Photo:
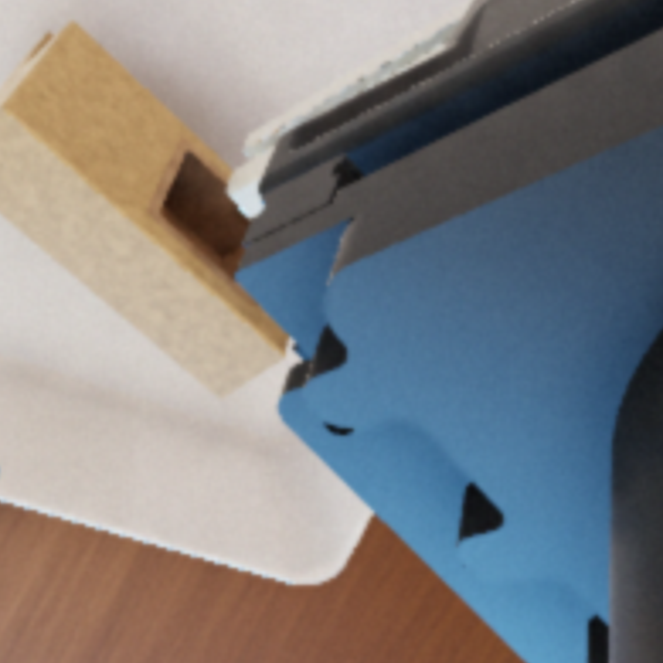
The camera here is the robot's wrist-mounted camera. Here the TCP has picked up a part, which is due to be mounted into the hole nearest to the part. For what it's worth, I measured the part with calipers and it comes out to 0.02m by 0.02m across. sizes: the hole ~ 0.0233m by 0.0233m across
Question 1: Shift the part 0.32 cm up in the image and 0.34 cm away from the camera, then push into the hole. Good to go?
Not yet. Tilt the part's back end 6.0° up in the image, pivoting on its leading end. Then make that move, and guide it straight in.
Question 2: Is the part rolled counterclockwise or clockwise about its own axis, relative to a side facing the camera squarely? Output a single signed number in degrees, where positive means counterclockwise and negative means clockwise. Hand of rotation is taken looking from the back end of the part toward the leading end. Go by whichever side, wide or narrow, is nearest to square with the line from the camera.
23.2
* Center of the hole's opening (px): [217, 219]
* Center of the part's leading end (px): [272, 199]
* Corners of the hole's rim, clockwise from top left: [187, 148], [269, 224], [249, 295], [158, 213]
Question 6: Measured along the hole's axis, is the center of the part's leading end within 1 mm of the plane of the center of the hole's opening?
No
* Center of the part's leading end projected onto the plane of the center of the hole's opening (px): [220, 238]
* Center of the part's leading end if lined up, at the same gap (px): [269, 180]
